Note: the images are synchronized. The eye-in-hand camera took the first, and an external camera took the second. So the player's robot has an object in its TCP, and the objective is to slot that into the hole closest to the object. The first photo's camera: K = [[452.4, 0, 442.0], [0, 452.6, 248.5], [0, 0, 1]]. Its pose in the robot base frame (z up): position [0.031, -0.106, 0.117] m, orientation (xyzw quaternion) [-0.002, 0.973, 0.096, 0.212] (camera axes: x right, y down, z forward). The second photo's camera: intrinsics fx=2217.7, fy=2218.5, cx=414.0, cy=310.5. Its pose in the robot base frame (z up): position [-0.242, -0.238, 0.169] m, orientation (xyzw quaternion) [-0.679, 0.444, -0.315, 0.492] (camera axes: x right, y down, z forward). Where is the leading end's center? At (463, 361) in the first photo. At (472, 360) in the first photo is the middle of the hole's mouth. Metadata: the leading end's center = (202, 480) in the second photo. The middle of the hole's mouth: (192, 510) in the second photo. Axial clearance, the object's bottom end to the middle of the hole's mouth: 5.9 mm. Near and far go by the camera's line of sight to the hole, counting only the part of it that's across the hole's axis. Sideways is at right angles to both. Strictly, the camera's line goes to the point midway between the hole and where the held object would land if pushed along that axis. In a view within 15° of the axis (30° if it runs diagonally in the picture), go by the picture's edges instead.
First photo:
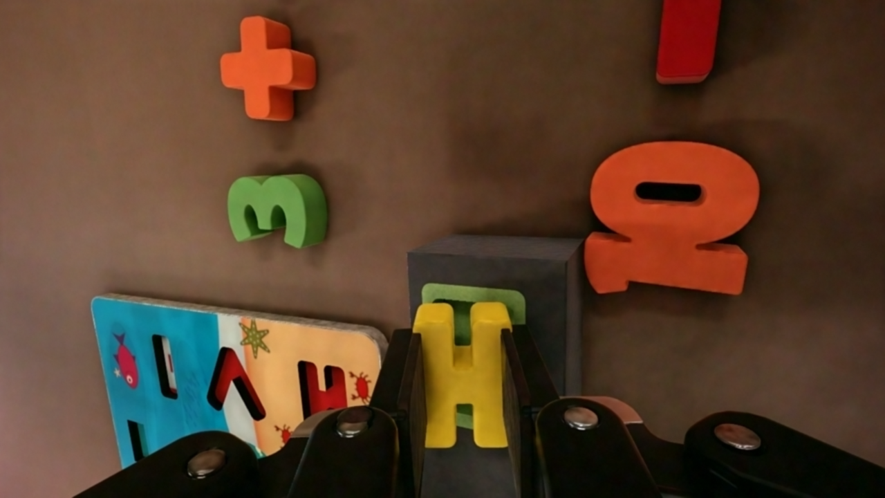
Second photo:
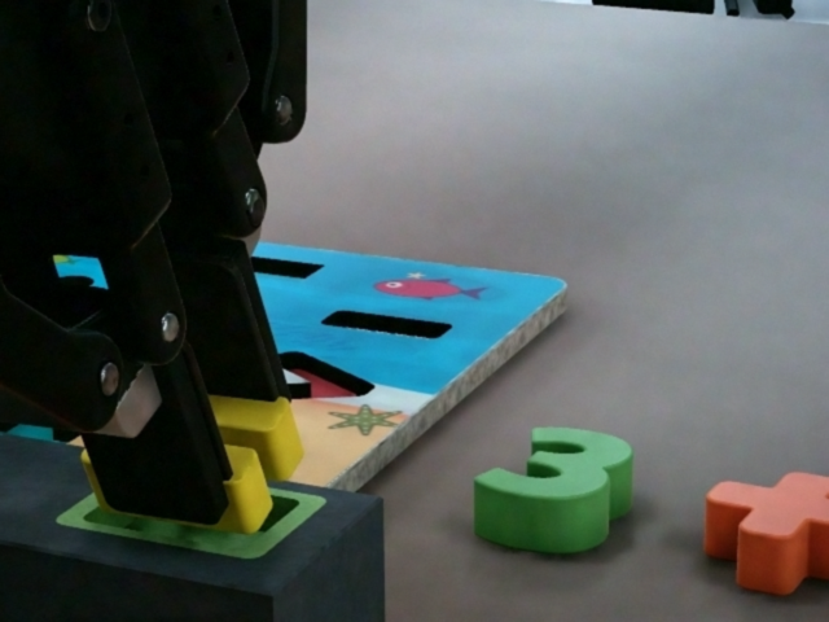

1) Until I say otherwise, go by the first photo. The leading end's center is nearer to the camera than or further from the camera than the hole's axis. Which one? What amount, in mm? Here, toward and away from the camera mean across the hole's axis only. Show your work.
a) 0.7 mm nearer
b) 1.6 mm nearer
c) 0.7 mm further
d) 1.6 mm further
The first photo: leading end at (463, 361), hole at (472, 360)
The second photo: leading end at (202, 480), hole at (192, 510)
Let g be the gap along the axis, d the offset away from the first photo's camera, and s the offset to the right in the first photo
s ≈ -1.6 mm
In the first photo it looks 1.8 mm out along the axis: 0.53 g + 0.85 d + 0.01 s = 1.8
In the second photo it looks 5.1 mm out along the axis: 0.92 g + 0.37 d - 0.14 s = 5.1
Solving: g = 5.9 mm, d = -1.6 mm
=> b

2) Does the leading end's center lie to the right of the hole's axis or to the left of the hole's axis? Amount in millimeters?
1.6 mm left

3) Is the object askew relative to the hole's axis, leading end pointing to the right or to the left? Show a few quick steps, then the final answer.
Leading end at (463, 361)
10 mm back along its center line: (463, 381)
If it were straight, that would be at (447, 378)
The difference has a component of 13.6 px to the right
At about 4.35 px/mm, that's 13.6 / 4.35 = 3.1 mm
Its rear end leans asin(3.1 / 10) = 18° that way, so its leading end points to the left
=> Left

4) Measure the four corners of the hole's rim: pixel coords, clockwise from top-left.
(431, 297), (514, 305), (514, 424), (436, 408)

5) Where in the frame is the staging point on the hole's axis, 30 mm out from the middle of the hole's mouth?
(421, 418)

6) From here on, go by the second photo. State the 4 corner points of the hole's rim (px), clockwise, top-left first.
(78, 520), (145, 473), (304, 500), (243, 550)

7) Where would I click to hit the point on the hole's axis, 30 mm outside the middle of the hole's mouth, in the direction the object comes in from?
(185, 350)

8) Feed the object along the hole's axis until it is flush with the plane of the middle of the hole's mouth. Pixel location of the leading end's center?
(203, 511)

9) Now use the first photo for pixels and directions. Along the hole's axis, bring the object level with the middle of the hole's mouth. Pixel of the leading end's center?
(471, 352)
